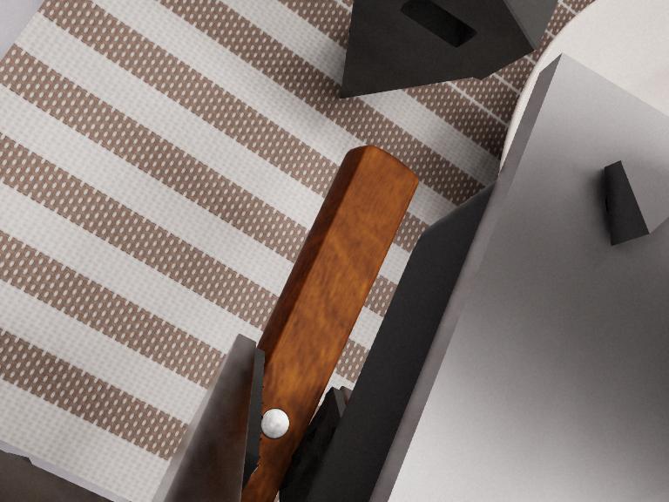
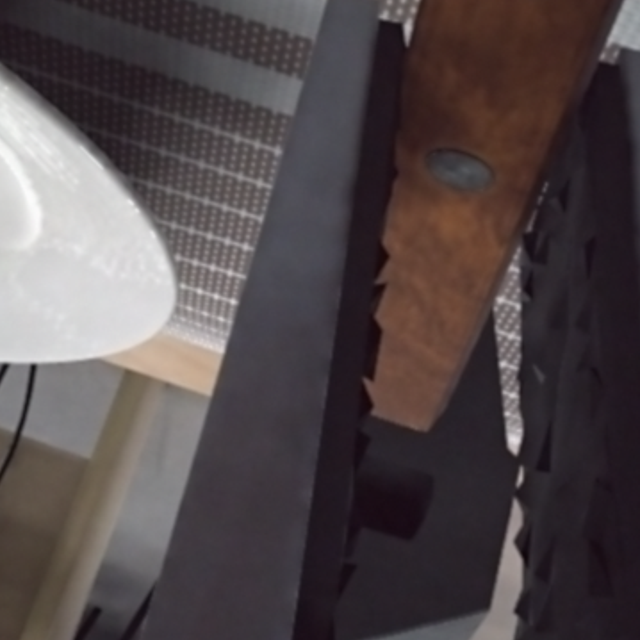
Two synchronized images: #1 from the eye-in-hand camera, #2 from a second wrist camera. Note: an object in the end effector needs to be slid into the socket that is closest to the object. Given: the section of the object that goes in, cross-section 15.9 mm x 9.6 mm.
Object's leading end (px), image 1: [384, 159]
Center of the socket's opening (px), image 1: [437, 21]
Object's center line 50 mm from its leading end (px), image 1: [289, 369]
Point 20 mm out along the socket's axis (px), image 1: [402, 95]
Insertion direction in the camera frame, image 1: [0.41, -0.89, 0.20]
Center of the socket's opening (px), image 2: [373, 493]
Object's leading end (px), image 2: [387, 383]
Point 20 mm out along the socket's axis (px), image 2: [391, 441]
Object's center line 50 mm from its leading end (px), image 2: [457, 186]
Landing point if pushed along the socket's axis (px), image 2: [356, 482]
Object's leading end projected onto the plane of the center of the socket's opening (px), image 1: [445, 28]
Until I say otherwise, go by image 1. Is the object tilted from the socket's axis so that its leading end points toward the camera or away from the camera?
Away
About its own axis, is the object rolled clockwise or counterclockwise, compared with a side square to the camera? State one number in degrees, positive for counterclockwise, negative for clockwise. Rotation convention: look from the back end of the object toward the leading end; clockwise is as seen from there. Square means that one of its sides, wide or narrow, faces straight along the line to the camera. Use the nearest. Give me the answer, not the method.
-19
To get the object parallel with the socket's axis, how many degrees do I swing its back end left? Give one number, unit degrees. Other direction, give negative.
0
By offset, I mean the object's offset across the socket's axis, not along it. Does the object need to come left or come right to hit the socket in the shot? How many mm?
Left, 2.4 mm
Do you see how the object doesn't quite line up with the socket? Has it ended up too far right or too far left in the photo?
It's ended up too far right.
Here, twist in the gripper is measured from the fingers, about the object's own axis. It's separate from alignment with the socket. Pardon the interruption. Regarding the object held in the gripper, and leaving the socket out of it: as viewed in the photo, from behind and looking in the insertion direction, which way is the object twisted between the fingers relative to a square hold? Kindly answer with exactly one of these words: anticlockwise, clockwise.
clockwise
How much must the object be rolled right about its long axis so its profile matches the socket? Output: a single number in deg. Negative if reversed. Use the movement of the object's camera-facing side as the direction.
-3
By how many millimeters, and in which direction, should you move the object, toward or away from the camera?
1.6 mm toward the camera
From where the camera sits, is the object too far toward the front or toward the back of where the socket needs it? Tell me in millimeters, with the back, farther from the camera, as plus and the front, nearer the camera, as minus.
+1.6 mm
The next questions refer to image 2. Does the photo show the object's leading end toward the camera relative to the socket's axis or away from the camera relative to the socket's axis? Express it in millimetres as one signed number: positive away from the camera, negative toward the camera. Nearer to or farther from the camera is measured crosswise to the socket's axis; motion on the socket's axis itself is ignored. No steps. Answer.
+0.8
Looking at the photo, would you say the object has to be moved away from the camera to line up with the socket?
No
